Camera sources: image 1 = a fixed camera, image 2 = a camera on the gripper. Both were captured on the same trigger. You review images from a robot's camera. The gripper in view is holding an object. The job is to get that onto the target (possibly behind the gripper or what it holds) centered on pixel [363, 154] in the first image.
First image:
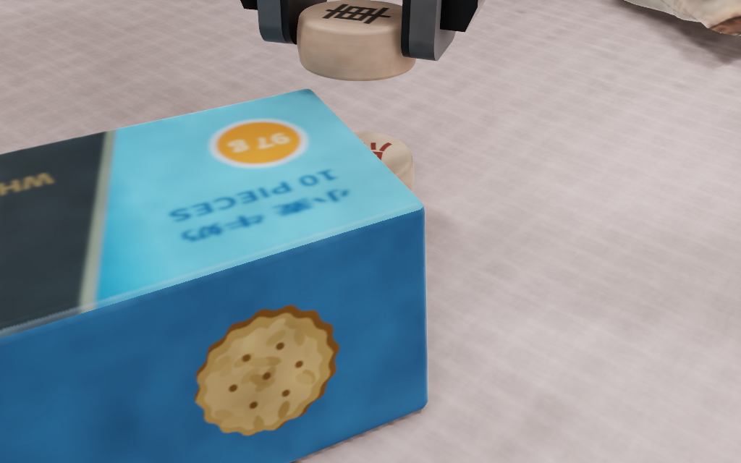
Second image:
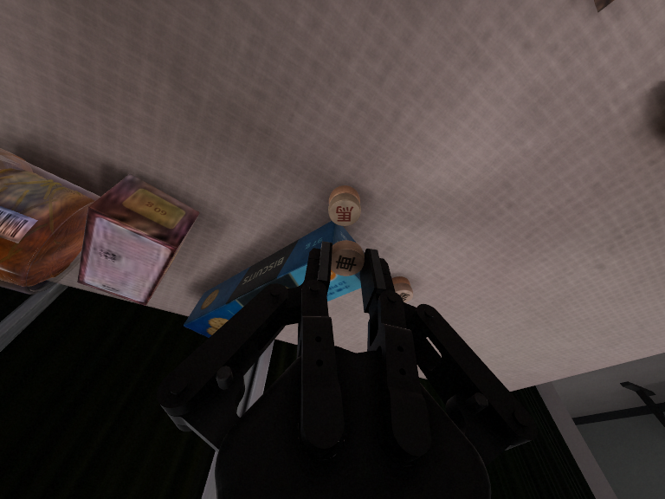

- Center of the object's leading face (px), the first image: [357, 63]
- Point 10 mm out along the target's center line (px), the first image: [363, 118]
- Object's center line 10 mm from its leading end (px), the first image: [358, 15]
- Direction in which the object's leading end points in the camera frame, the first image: [-0.01, 0.87, 0.50]
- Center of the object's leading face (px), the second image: [345, 253]
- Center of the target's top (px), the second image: [344, 213]
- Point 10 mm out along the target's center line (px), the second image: [345, 221]
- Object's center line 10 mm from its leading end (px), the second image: [346, 263]
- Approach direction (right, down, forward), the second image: [0.02, -0.69, 0.72]
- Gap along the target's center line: 30.1 mm
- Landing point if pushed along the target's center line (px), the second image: [344, 227]
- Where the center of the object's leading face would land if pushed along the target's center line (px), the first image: [357, 183]
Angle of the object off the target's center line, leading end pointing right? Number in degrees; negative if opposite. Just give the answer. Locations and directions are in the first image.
0
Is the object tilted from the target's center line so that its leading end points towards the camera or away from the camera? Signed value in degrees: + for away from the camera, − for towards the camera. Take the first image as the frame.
-7
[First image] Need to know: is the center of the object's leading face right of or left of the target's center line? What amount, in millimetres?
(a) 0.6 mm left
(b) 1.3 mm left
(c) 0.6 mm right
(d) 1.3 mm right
b
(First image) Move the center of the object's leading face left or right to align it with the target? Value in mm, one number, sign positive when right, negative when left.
+1.3
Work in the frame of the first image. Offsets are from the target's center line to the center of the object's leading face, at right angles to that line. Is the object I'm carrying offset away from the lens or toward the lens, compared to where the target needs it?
It's offset toward the lens.
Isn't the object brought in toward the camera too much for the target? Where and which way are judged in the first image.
Yes
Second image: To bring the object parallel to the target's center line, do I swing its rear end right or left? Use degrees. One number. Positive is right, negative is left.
0
